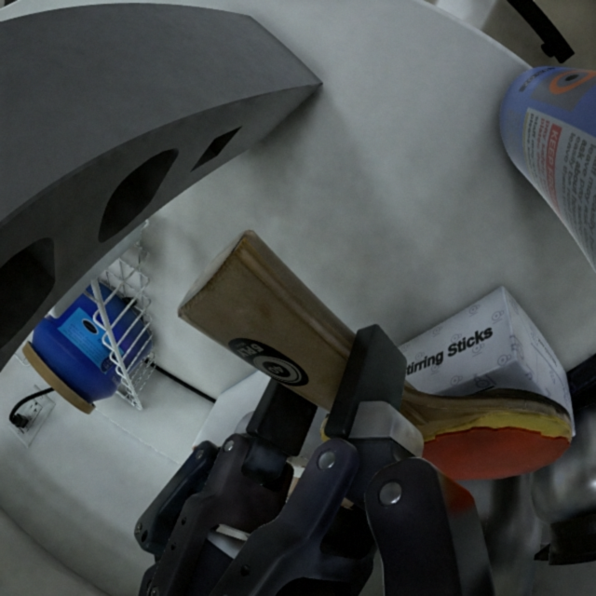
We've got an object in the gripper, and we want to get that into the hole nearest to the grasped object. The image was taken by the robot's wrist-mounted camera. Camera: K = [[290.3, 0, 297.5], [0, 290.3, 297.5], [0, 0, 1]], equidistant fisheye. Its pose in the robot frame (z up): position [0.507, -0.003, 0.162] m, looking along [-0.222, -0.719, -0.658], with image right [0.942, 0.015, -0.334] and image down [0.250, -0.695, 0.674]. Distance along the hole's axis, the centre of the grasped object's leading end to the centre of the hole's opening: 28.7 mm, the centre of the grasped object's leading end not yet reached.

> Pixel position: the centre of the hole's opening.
(135, 197)
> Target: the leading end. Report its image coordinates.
(206, 271)
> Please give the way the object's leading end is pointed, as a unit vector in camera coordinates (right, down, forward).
[-0.68, -0.61, -0.39]
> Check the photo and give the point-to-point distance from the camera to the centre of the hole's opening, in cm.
8.3 cm
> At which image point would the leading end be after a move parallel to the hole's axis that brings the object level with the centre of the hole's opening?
(134, 199)
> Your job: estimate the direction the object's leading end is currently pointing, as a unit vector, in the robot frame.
[-0.71, 0.70, 0.07]
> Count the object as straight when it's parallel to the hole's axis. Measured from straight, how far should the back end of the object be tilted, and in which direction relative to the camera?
2°, toward the camera
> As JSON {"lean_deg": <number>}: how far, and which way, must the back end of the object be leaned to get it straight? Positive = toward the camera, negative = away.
{"lean_deg": 2}
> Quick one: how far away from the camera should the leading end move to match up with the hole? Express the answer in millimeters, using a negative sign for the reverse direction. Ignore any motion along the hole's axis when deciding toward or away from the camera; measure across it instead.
-0.5
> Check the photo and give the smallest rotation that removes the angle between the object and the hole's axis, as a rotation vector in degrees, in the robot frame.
[-3, -3, 0]
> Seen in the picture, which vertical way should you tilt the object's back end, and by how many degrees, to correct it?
Down, 3°
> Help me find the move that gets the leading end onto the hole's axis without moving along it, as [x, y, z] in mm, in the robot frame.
[0.5, 0.5, -0.2]
